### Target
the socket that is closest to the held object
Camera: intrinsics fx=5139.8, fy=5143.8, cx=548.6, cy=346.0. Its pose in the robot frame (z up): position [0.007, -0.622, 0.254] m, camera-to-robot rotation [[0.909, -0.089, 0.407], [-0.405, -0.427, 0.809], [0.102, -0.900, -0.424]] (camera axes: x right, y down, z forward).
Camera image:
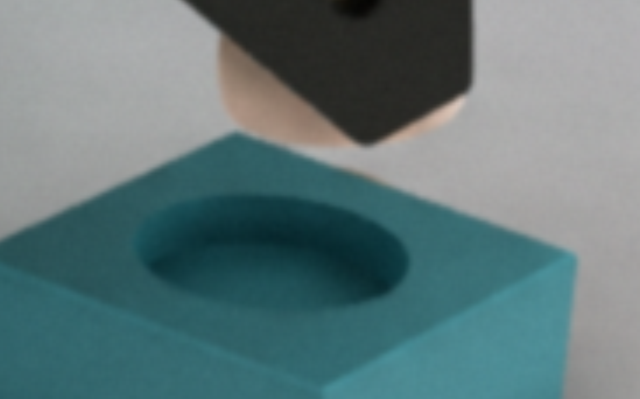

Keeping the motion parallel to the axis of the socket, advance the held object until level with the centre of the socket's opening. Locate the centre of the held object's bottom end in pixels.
[330, 249]
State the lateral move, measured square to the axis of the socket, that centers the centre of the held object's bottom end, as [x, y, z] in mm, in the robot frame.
[-6.6, 0.8, 0.0]
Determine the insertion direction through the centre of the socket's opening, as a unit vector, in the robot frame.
[0.00, 0.00, -1.00]
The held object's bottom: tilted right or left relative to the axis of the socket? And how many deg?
right, 6 deg
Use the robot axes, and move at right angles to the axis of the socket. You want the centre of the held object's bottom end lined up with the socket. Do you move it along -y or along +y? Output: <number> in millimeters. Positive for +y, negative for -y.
1
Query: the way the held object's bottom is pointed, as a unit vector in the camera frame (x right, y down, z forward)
[0.01, 0.92, 0.39]
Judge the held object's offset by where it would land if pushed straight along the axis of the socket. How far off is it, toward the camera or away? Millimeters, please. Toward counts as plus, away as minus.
-2 mm
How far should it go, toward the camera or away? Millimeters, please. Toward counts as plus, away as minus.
+2 mm
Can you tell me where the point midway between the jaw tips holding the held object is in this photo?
[371, 68]
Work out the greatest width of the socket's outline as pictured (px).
278 px
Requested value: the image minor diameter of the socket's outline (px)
114 px
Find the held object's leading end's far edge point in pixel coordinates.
[347, 68]
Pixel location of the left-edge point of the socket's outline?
[133, 238]
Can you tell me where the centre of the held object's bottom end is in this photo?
[343, 109]
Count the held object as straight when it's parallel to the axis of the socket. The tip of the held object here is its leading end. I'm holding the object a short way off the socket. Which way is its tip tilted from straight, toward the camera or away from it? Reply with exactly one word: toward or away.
toward
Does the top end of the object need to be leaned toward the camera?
Yes
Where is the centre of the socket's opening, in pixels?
[271, 251]
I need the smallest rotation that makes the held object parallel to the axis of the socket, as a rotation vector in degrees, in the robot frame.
[5, 5, 0]
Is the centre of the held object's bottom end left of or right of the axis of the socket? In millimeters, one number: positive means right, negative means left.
6
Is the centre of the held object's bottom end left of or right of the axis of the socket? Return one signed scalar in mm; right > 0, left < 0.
6
